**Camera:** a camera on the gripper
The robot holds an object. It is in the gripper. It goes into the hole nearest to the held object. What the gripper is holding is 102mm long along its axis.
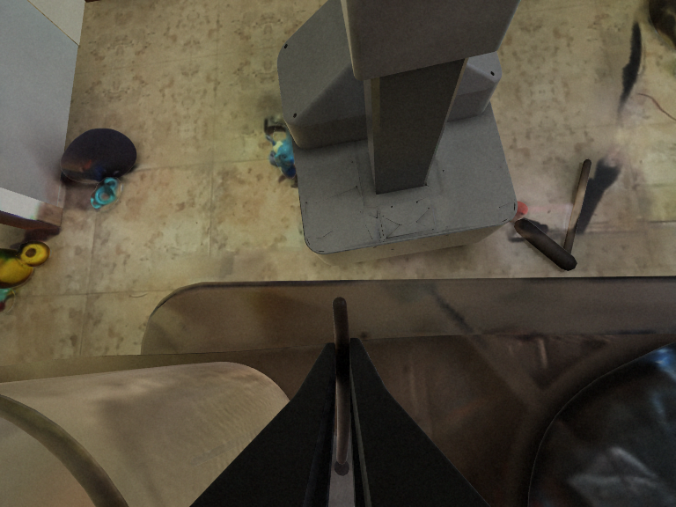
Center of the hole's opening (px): [341, 467]
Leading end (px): [341, 460]
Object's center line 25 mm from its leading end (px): [341, 433]
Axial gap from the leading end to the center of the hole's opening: 2.5 mm
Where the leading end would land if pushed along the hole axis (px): [341, 462]
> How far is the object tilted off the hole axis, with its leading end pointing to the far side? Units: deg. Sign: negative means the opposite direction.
-1
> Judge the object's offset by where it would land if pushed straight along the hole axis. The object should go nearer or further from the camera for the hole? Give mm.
Nearer, 1.9 mm.
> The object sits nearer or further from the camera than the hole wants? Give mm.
Further, 1.9 mm.
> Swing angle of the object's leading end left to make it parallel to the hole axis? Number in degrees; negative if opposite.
-1
